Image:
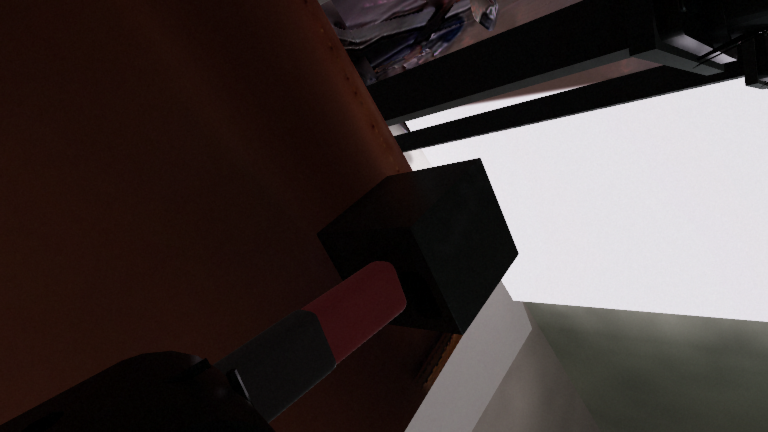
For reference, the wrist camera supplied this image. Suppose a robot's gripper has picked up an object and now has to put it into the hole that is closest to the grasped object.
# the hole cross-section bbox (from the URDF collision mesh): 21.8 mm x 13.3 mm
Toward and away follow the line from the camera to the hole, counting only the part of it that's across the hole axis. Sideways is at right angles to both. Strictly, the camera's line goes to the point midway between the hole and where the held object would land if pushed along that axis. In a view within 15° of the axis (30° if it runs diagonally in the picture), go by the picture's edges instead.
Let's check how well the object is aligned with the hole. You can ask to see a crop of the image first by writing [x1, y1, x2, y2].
[200, 92, 540, 432]
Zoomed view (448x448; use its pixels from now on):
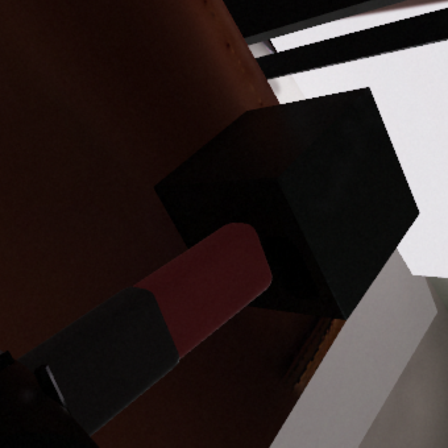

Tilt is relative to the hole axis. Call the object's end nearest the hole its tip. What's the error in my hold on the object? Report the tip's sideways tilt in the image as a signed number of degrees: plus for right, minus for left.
8°

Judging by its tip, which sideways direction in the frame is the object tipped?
Right

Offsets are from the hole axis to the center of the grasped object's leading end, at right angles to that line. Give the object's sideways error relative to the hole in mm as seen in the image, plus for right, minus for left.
-10.6 mm

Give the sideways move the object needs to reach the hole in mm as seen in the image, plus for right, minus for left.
+10.6 mm

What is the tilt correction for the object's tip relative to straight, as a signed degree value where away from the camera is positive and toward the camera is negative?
-2°

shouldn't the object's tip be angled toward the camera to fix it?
yes

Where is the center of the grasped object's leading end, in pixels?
[255, 249]

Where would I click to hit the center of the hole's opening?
[290, 268]

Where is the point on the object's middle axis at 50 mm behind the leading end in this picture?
[108, 361]

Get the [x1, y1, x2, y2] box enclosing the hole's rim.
[261, 236, 319, 299]

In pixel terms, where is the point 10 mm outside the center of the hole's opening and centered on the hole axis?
[270, 292]

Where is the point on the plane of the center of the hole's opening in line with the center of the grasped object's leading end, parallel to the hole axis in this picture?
[261, 243]

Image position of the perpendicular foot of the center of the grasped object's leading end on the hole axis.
[284, 275]

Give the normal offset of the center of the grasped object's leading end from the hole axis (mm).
10.6 mm
